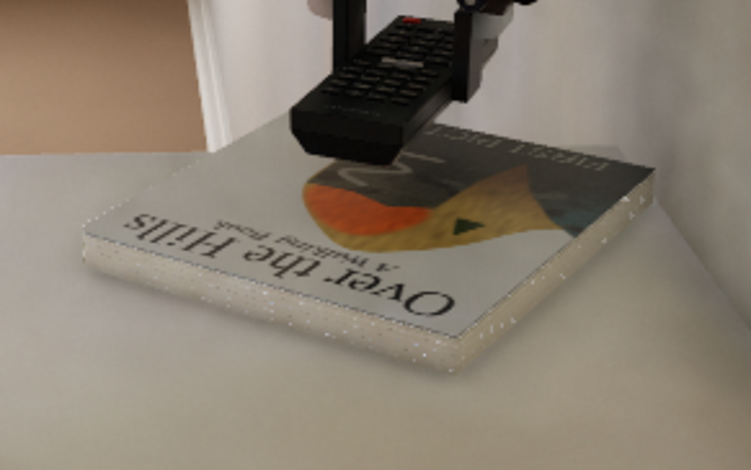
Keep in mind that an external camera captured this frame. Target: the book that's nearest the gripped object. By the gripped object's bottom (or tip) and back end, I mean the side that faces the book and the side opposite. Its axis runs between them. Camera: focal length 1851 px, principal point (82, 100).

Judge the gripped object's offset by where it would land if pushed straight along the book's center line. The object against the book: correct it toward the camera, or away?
toward the camera
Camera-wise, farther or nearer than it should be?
Farther
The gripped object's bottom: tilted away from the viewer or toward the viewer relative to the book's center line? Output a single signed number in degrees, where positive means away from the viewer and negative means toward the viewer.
1
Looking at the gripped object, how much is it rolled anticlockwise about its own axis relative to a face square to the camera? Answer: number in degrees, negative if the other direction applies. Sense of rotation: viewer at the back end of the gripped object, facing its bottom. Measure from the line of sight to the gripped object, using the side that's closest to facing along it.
-18
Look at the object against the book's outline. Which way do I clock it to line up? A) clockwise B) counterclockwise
A
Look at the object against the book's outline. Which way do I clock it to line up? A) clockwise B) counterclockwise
A
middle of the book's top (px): (373, 198)
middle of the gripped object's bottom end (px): (398, 109)
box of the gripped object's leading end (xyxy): [301, 58, 485, 170]
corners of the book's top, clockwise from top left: (73, 229), (312, 96), (657, 168), (457, 336)
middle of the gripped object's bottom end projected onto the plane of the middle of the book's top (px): (396, 169)
